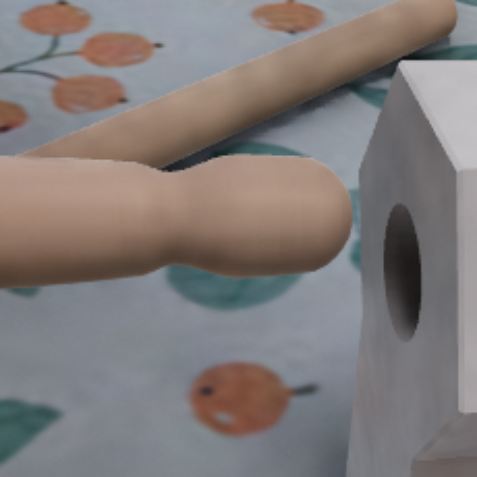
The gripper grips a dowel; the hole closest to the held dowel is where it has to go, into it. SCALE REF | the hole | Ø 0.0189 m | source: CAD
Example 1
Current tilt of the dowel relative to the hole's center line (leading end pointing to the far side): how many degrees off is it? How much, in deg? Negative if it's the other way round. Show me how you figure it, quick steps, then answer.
If it were straight, the dowel would be seen about 77° from end-on
It's seen about 76° from end-on
Its rear end leans 77 - 76 = 1° to the near side, so its leading end points to the far side
So: +1
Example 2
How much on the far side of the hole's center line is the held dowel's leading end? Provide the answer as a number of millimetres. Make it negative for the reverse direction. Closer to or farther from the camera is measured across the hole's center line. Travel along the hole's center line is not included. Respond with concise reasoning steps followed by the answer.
Leading end at [352, 214], hole at [401, 273]
Gap along the axis ≈ 7.7 mm
Pushed straight in, it lands at [410, 212]
Its miss has a component of 11.5 px to the near side
Scale that way ≈ 2.05 px/mm
Offset = 11.5 / 2.05 = 5.6 mm
So: -5.6
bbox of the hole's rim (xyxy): [383, 203, 421, 342]
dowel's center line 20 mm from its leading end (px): [194, 218]
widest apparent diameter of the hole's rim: 140 px
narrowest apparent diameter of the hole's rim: 37 px
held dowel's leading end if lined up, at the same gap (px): [346, 275]
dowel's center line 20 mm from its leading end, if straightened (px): [194, 219]
